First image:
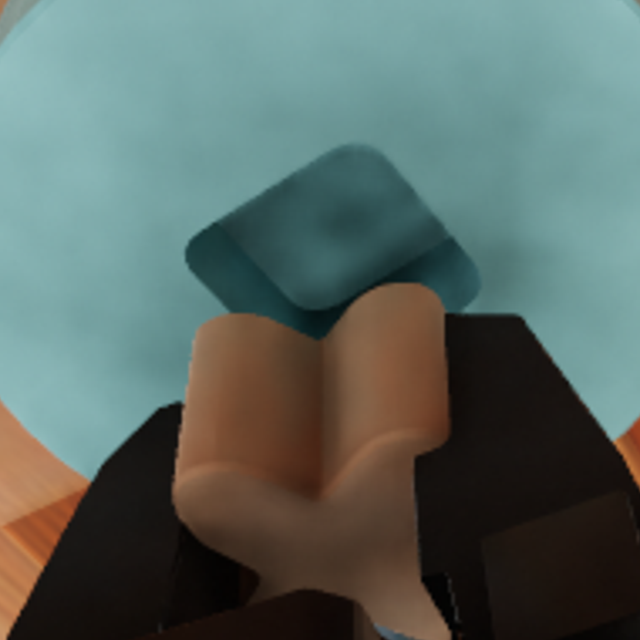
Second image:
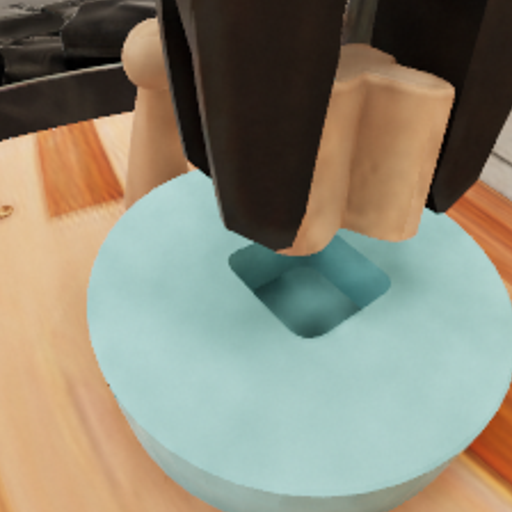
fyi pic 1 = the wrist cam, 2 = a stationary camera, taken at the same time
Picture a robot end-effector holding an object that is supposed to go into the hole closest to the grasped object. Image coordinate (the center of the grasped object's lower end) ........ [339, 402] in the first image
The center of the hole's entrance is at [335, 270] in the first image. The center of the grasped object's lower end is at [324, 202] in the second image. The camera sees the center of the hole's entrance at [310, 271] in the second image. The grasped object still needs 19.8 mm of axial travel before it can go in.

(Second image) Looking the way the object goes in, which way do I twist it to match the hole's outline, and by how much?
Counterclockwise, 23°

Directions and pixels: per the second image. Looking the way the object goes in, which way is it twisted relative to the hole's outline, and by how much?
Clockwise, 23°

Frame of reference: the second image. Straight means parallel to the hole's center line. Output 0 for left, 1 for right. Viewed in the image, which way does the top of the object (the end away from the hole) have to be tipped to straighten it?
1

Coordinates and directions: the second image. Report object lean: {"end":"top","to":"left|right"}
{"end":"top","to":"left"}

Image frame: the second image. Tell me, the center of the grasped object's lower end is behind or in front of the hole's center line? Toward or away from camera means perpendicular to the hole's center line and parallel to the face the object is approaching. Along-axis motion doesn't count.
In front

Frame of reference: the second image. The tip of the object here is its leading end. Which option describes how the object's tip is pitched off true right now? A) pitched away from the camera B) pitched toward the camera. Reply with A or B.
B

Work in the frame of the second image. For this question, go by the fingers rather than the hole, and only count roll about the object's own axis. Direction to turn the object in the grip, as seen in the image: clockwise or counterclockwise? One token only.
counterclockwise
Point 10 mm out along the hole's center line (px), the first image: [338, 323]
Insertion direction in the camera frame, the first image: [-0.10, -0.50, 0.86]
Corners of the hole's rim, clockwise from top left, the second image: [220, 257], [314, 215], [399, 283], [306, 347]
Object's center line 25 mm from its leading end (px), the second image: [347, 59]
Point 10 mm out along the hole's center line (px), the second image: [316, 235]
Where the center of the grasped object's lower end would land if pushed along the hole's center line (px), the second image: [310, 281]
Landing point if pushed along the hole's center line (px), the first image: [332, 290]
